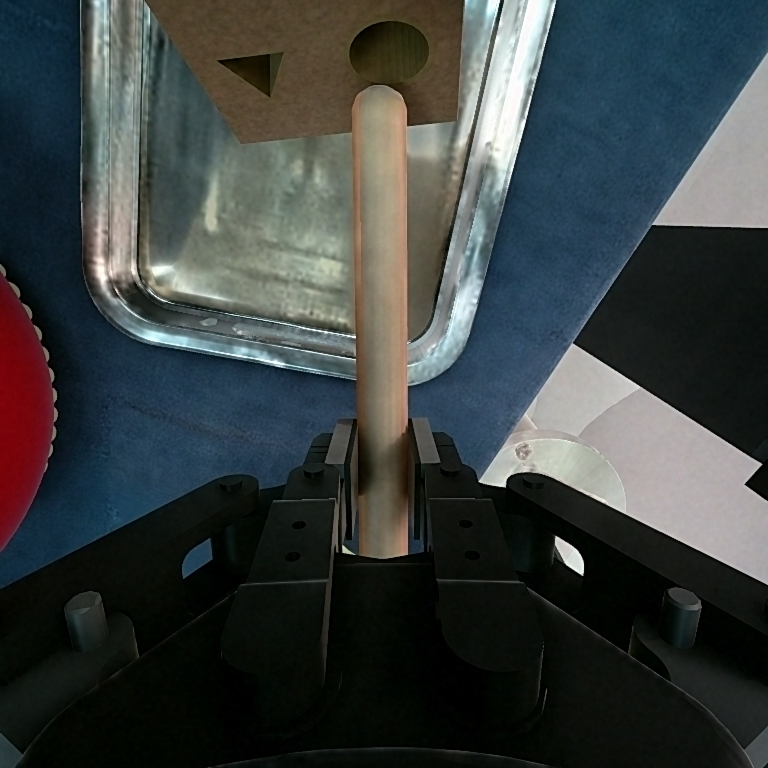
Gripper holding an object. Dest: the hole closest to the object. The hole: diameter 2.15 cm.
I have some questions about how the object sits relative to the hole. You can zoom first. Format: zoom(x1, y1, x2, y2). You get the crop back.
zoom(150, 0, 510, 360)
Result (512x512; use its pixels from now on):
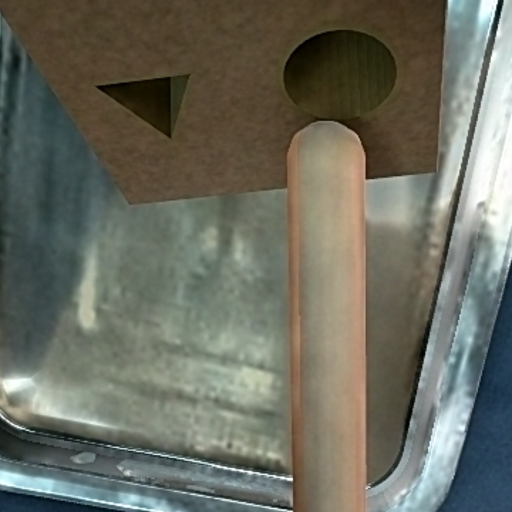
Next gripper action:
Tilt the object's back end 2° right and 14° closer to the camera, pivoting on its leading end. Move the object 3.2 mm right and 7.2 mm closer to the camera. Then push it straight in.
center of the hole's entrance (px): [339, 78]
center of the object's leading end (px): [325, 130]
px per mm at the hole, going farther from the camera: 4.1
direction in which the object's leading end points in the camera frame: [-0.01, -0.99, -0.13]
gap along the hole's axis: 4.9 mm
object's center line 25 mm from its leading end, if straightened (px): [330, 248]
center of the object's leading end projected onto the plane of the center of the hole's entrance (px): [324, 107]
